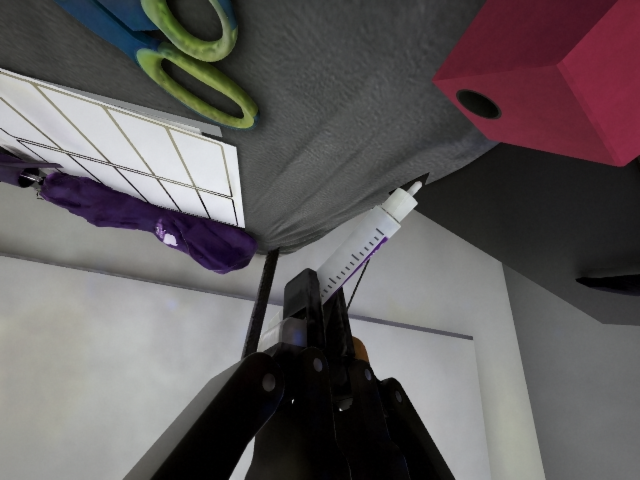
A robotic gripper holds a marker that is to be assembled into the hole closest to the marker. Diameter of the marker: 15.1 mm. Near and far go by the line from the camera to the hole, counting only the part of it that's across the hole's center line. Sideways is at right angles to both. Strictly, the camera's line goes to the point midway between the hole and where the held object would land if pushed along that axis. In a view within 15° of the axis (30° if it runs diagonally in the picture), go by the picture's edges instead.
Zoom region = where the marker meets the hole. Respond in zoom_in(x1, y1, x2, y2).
zoom_in(320, 40, 540, 260)
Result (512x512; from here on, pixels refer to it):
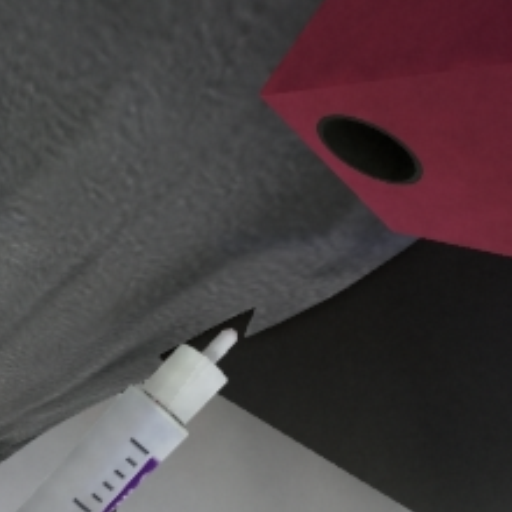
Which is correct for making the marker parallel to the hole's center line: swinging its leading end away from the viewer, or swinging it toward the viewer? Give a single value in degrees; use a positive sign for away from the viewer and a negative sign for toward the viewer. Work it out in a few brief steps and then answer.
If it were straight, the marker would be seen about 89° from end-on
It's seen about 76° from end-on
Its back end leans 89 - 76 = 13° toward the viewer, so its leading end points away from the viewer
Answer: -13
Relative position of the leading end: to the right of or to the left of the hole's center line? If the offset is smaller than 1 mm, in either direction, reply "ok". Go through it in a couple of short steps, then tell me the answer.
Leading end at x=234, y=330, hole at x=366, y=151
Gap along the axis ≈ 31.6 mm
Pushed straight in, it lands at x=382, y=159
Its miss has a component of 17.1 px to the right
Scale that way ≈ 6.48 px/mm
Offset = 17.1 / 6.48 = 2.6 mm
Answer: Right
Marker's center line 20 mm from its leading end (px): x=158, y=410
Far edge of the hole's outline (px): x=354, y=166
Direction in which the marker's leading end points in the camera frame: [0.64, -0.73, -0.25]
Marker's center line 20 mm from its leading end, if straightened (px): x=163, y=412
